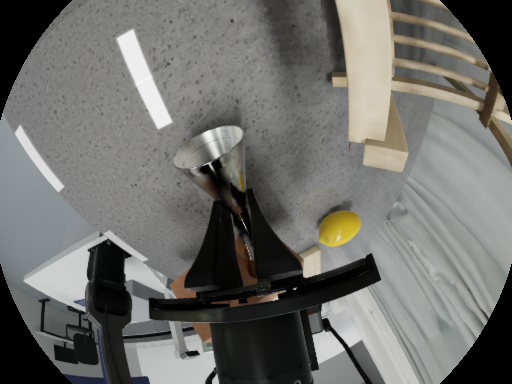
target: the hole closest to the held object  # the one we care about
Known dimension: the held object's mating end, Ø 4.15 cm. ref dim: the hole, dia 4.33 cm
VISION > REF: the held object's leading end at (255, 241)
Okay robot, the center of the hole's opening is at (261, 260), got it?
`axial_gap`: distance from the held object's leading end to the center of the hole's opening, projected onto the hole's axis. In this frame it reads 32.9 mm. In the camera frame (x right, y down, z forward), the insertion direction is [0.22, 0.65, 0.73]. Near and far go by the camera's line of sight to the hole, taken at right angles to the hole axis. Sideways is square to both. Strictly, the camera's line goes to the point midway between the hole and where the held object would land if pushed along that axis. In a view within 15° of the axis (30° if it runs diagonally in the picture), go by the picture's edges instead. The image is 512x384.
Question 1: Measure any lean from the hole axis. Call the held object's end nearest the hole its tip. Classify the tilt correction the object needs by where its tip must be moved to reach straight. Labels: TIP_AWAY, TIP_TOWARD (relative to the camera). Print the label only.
TIP_AWAY

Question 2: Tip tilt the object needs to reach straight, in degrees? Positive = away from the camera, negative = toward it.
+5°

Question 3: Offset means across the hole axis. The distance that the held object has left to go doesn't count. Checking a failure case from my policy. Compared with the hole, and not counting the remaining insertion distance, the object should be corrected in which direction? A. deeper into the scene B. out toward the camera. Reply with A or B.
B

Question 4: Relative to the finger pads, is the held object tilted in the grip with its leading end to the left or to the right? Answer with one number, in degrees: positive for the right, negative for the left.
-1

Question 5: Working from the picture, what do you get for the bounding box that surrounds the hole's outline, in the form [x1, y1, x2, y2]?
[242, 243, 279, 278]

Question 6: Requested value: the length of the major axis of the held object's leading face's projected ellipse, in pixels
41

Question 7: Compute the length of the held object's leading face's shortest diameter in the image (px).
34

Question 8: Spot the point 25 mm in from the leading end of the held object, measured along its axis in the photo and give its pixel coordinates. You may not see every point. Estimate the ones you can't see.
(248, 228)

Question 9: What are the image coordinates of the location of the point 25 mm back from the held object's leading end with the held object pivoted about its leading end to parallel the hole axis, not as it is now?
(249, 229)

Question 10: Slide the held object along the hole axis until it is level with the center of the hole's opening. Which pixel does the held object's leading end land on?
(262, 253)
